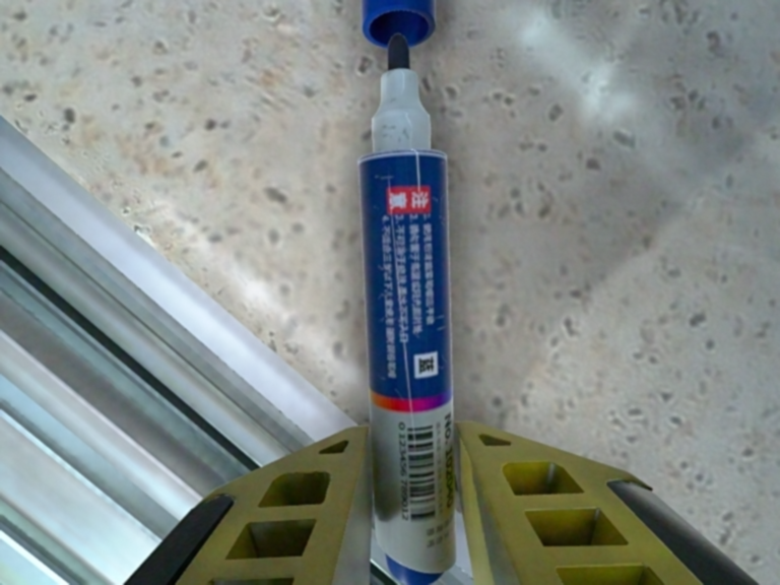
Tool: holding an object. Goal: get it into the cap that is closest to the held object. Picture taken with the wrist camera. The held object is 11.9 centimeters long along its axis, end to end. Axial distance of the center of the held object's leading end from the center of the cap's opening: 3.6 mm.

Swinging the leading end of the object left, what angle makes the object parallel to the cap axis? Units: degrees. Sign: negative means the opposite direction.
-1
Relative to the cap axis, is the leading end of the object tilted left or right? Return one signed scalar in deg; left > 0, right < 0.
1
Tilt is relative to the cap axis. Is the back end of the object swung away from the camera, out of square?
Yes
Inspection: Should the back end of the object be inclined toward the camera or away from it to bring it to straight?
The back end should be inclined 3° toward the camera.
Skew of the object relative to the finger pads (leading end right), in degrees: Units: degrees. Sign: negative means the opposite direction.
1
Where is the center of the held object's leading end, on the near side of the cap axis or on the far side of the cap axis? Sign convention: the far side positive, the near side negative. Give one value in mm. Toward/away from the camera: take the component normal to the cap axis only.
-5
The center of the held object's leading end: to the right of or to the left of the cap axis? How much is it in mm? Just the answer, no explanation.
0 mm
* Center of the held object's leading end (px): x=397, y=34
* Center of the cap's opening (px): x=398, y=29
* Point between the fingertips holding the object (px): x=411, y=441
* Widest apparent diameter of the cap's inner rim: 59 px
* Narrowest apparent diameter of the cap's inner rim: 35 px
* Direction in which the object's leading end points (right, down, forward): [-0.04, -0.99, -0.15]
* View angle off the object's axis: 64°
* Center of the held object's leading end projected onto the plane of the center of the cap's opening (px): x=397, y=14
